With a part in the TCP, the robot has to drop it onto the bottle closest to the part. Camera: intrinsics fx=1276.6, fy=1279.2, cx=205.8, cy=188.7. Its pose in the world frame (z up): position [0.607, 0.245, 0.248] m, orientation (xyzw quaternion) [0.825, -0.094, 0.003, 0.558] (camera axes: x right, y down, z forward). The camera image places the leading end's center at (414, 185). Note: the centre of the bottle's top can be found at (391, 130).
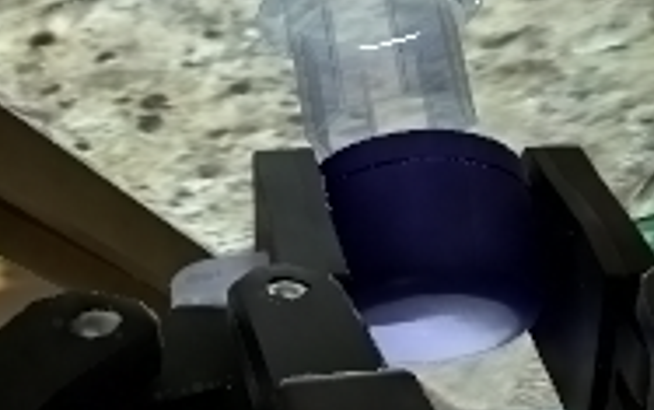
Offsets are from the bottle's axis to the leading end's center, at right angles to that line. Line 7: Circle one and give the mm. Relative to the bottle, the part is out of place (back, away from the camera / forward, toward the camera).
Forward, toward the camera, 2.6 mm

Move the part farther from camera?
Yes

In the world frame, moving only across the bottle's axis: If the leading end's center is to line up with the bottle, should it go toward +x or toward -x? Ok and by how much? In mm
1.5 mm -x

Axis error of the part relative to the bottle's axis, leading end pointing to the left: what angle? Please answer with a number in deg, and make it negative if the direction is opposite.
-4

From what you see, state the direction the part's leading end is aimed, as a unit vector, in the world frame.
[0.08, -0.12, -0.99]

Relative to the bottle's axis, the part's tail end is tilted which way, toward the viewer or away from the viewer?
Toward

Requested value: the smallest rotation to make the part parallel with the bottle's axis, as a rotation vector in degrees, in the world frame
[7, 5, 0]

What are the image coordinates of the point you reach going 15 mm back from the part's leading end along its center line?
(424, 289)

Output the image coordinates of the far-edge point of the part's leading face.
(421, 233)

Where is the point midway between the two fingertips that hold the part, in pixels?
(409, 223)

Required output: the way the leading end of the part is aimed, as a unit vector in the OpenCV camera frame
[-0.01, -0.88, 0.48]

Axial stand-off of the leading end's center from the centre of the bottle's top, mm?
9.4 mm

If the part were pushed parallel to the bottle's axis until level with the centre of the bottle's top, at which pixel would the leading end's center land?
(402, 121)
